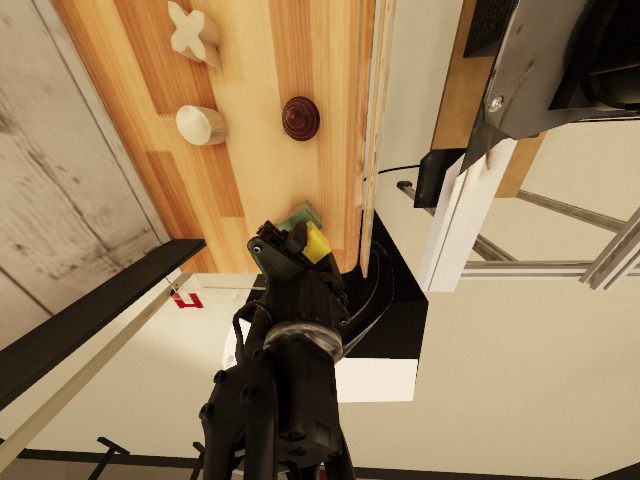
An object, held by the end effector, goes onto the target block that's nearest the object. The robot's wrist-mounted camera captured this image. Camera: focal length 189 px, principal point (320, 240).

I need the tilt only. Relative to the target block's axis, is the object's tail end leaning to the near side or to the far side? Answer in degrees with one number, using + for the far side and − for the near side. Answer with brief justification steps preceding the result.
Leading end at (308, 238)
20 mm back along its center line: (310, 245)
If it were straight, that would be at (306, 248)
The difference has a component of 2.9 px to the near side
At about 0.87 px/mm, that's 2.9 / 0.87 = 3.3 mm
Its tail end leans asin(3.3 / 20) = 9° that way, so its leading end points to the far side
Answer: -9

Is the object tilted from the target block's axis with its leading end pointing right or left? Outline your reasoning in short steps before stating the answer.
Leading end at (308, 238)
20 mm back along its center line: (310, 245)
If it were straight, that would be at (306, 248)
The difference has a component of 3.1 px right
At about 1.02 px/mm, that's 3.1 / 1.02 = 3.0 mm
Its tail end leans asin(3.0 / 20) = 9° that way, so its leading end points left
Answer: Left
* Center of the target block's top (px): (291, 233)
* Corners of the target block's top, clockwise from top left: (262, 238), (304, 206), (322, 228), (280, 256)
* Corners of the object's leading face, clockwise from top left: (288, 236), (310, 219), (327, 239), (306, 255)
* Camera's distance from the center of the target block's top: 20.7 cm
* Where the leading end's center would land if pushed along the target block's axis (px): (308, 236)
